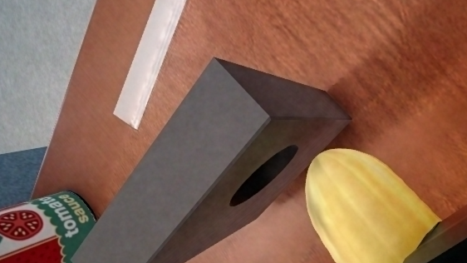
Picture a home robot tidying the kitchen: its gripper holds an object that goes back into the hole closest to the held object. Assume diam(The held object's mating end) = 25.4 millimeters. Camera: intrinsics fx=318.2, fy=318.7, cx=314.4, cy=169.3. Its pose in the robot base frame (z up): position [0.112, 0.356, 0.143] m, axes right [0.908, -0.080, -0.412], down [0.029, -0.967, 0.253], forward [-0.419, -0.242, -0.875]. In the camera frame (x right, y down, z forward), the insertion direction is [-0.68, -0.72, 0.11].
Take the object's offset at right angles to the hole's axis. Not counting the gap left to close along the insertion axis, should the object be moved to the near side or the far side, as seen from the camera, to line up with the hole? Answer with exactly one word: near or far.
far

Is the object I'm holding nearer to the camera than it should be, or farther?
It's nearer than it should be.

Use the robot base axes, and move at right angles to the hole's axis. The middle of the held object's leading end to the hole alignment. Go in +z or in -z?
-z

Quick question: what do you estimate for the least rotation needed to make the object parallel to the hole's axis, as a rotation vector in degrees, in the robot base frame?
[2, 2, 2]

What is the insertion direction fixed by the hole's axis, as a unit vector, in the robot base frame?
[-0.69, 0.73, 0.00]

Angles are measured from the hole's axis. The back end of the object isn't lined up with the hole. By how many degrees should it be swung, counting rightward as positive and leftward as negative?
+3°

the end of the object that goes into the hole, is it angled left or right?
right

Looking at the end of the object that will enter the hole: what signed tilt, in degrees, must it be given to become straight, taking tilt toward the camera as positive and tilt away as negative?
2°

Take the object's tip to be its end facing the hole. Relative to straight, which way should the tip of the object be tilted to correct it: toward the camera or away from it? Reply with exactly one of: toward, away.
toward

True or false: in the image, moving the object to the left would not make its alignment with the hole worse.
True

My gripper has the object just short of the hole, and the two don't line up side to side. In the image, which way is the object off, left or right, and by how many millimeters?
Right, 15.7 mm
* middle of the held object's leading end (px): (317, 155)
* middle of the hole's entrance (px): (265, 175)
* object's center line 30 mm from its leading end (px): (387, 239)
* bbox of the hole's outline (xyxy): [229, 144, 298, 206]
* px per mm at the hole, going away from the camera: 0.7
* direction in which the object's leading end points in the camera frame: [-0.64, -0.76, 0.15]
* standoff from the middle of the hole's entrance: 9.1 mm
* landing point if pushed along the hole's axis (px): (295, 133)
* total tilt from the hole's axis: 4°
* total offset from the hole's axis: 21.5 mm
